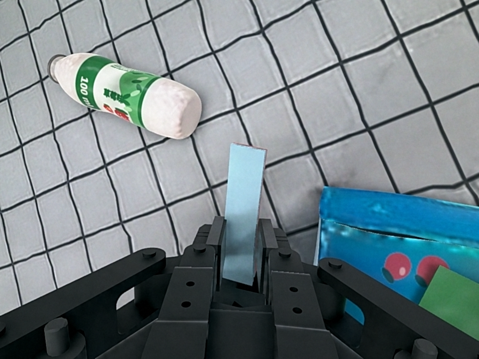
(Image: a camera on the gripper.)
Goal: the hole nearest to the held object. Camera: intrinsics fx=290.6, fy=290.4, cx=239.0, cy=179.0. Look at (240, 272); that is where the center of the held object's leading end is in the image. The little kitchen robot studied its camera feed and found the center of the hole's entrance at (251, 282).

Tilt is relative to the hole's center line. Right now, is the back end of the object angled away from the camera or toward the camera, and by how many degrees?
Toward the camera, 12 degrees
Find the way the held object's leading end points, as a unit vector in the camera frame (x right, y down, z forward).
[-0.05, 0.91, 0.41]
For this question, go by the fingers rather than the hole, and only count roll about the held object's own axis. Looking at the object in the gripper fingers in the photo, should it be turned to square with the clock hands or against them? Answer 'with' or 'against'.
against
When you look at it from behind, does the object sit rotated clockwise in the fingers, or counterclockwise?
clockwise
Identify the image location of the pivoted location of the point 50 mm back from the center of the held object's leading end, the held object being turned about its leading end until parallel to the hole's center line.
(247, 188)
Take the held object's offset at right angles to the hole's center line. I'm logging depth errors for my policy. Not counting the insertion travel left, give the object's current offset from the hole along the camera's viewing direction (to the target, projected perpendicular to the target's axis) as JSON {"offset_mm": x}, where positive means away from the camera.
{"offset_mm": 3.5}
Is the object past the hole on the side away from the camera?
Yes
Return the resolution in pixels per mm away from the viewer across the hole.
1.0
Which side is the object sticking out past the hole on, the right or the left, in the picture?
left
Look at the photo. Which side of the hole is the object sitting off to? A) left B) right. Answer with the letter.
A
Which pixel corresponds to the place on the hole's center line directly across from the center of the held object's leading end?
(251, 276)
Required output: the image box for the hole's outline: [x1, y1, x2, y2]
[230, 271, 270, 294]
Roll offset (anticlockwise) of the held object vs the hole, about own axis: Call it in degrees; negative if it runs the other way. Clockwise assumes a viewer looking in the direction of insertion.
-1
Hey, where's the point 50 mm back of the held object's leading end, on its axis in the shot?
(245, 195)
